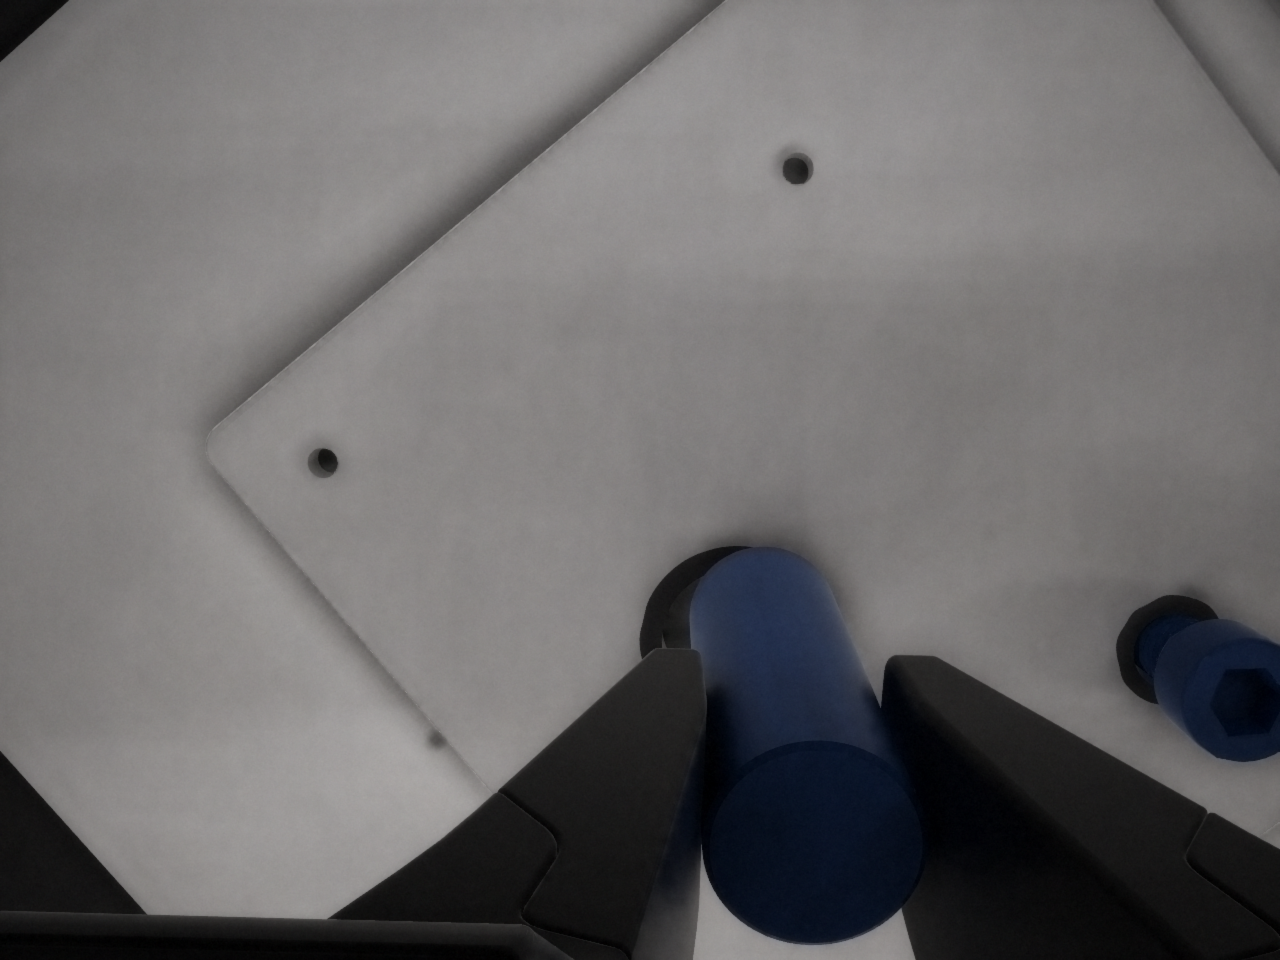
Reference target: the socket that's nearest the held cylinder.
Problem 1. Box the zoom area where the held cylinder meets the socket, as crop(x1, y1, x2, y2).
crop(510, 390, 1080, 960)
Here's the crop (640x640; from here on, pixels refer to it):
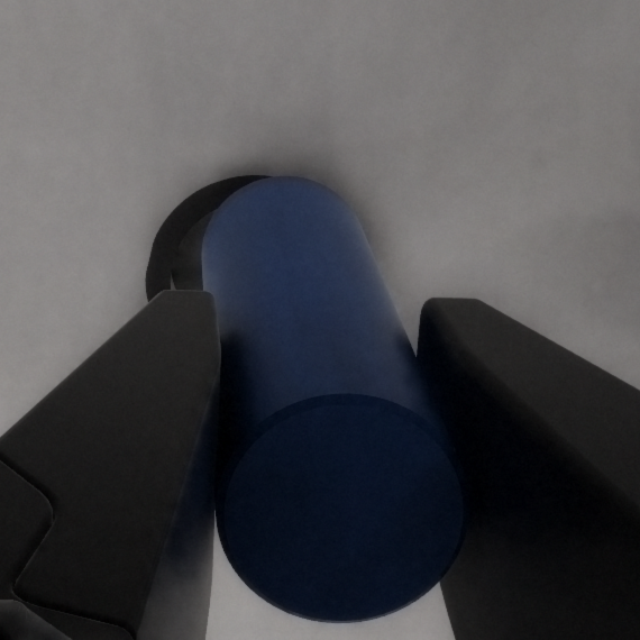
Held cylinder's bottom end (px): (283, 253)
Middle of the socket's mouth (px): (252, 281)
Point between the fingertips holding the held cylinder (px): (300, 360)
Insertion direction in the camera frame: [0.02, -0.14, 0.99]
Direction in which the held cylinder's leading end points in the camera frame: [0.01, -0.22, 0.98]
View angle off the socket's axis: 15.7 deg
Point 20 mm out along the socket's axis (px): (265, 343)
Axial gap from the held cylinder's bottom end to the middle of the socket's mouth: 3.9 mm
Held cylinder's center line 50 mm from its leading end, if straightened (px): (345, 450)

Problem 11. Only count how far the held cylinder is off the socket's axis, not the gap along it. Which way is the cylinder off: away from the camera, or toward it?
toward

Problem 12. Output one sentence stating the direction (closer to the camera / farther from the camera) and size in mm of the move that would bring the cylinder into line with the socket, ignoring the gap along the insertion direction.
Move it 3.1 mm farther from the camera.

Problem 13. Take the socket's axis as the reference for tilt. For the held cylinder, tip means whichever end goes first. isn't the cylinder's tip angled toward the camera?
yes

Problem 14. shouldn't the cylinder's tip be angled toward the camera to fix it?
no

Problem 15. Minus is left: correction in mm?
-3.6 mm
